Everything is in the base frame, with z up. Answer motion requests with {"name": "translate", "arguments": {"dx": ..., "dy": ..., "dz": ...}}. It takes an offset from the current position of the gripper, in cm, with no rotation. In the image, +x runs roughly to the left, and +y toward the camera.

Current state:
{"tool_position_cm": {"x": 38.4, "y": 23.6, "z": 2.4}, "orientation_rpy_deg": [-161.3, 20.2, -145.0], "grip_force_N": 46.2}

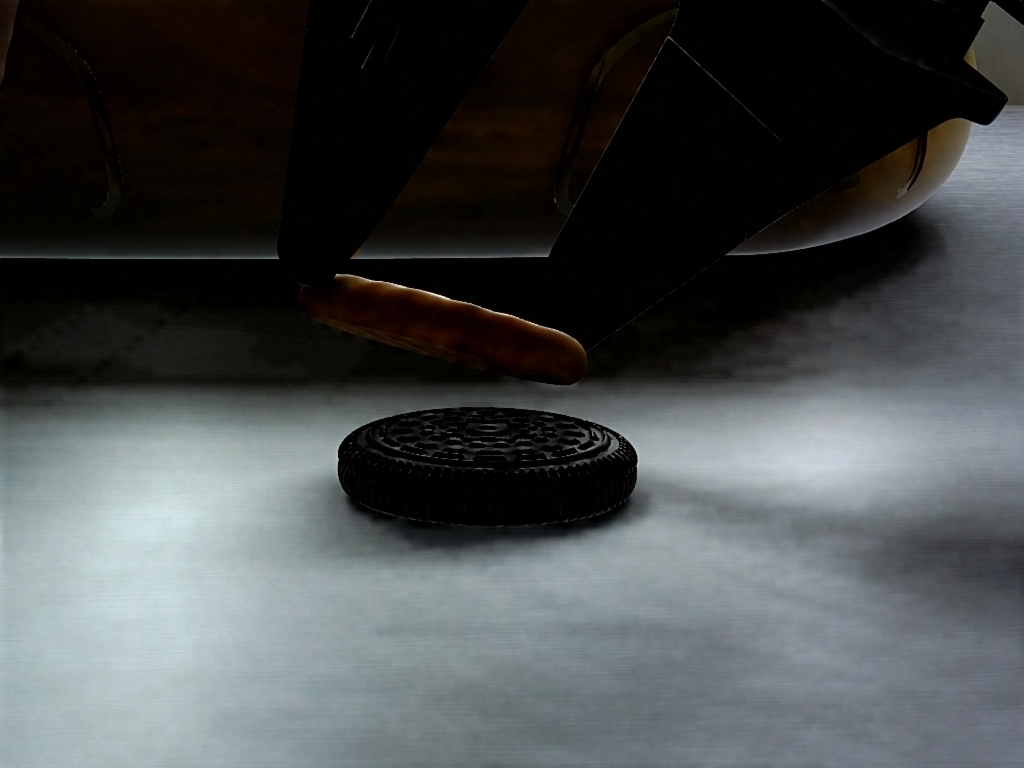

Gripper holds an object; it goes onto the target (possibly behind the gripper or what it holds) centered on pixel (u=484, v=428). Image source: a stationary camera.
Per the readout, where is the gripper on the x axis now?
38.4
